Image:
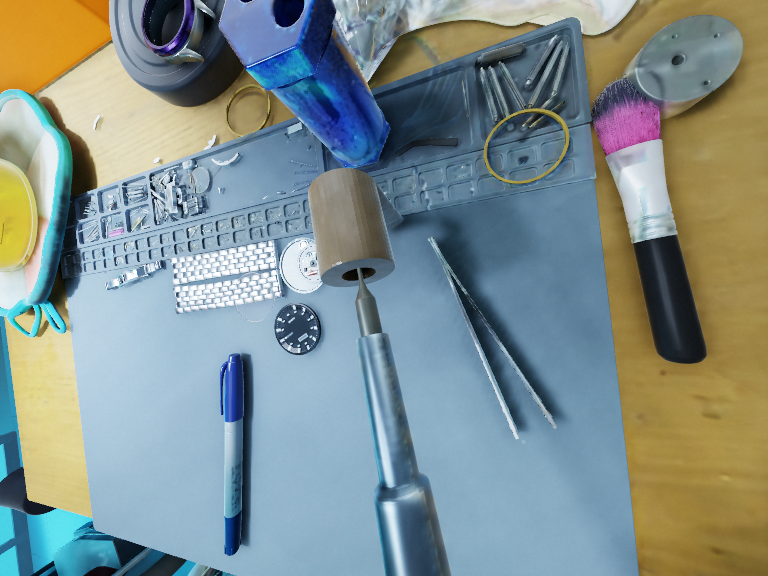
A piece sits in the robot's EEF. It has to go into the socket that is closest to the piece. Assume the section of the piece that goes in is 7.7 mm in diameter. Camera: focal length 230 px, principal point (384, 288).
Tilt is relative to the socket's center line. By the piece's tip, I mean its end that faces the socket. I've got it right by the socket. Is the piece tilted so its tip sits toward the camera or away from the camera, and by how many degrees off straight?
Tip away from the camera, 5°
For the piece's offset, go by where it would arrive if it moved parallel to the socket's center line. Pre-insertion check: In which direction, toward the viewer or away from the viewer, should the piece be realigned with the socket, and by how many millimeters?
Away from the viewer, 9.6 mm
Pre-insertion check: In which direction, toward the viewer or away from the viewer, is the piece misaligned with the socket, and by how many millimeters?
Toward the viewer, 9.6 mm
